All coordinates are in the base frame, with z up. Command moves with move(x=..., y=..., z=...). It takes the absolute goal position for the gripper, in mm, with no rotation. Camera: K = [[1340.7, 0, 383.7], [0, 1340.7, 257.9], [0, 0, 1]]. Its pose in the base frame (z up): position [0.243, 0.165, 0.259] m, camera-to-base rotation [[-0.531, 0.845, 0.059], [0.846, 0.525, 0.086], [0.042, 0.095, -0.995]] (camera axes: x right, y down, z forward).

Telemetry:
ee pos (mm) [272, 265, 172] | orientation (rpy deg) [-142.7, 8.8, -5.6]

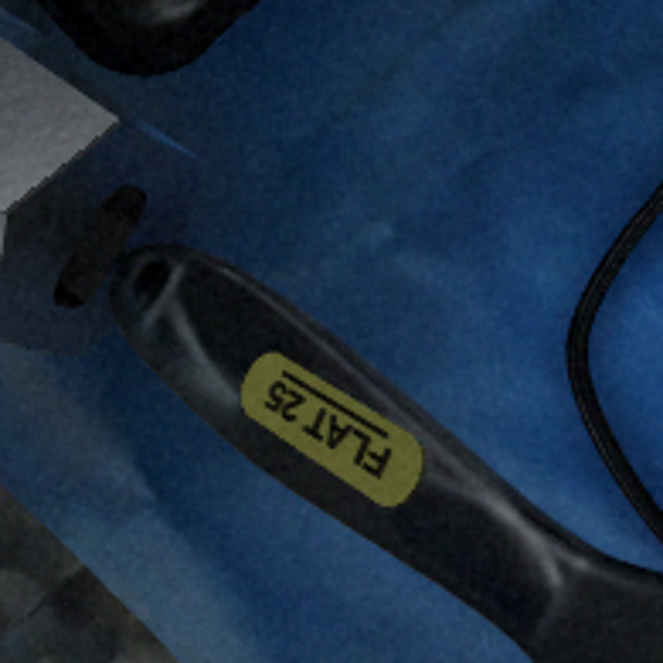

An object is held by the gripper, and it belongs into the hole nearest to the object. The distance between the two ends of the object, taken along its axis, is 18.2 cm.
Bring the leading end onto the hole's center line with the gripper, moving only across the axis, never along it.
move(x=270, y=261, z=178)
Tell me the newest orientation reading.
[-142.7, 8.8, -5.6]
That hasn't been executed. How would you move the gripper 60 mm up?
move(x=272, y=265, z=232)
